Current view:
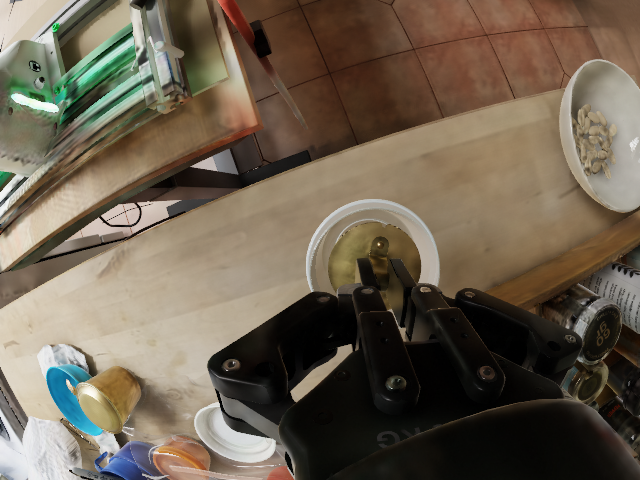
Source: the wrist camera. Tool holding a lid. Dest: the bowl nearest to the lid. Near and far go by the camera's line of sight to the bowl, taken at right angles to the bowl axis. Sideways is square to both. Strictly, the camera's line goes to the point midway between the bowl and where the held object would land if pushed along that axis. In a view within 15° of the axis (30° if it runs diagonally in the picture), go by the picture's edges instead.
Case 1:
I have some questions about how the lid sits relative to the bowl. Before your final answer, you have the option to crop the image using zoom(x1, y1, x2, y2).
zoom(290, 150, 520, 380)
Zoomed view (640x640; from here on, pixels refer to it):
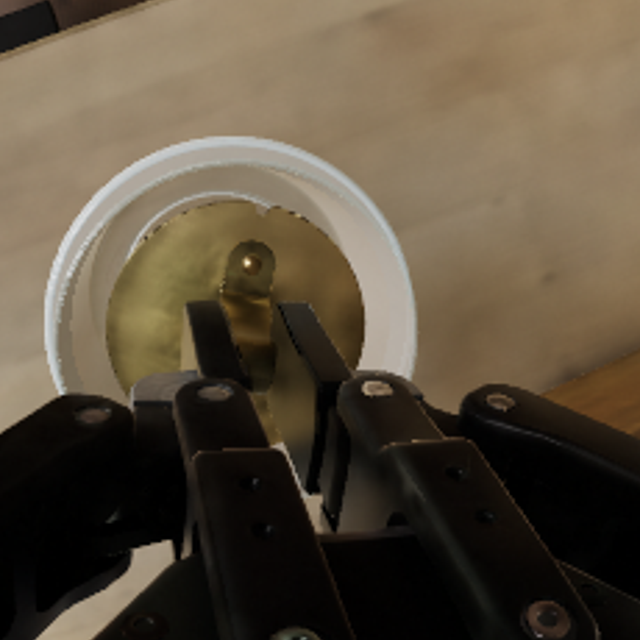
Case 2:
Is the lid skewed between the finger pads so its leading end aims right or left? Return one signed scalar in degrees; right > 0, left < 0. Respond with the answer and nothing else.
6
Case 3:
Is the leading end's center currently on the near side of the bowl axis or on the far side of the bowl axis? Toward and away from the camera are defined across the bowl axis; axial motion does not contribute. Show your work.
Leading end at (236, 329), bowl at (238, 346)
Gap along the axis ≈ 1.3 mm
Pushed straight in, it lands at (236, 328)
Its miss has a component of 18.1 px to the near side
Scale that way ≈ 4.18 px/mm
Offset = 18.1 / 4.18 = 4.3 mm
Final answer: Near side
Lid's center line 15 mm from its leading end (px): (240, 348)
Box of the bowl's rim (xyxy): [59, 166, 411, 509]
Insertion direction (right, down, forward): [0.09, -0.15, 0.98]
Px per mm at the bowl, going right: 4.3
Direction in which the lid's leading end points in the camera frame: [0.11, -0.18, 0.98]
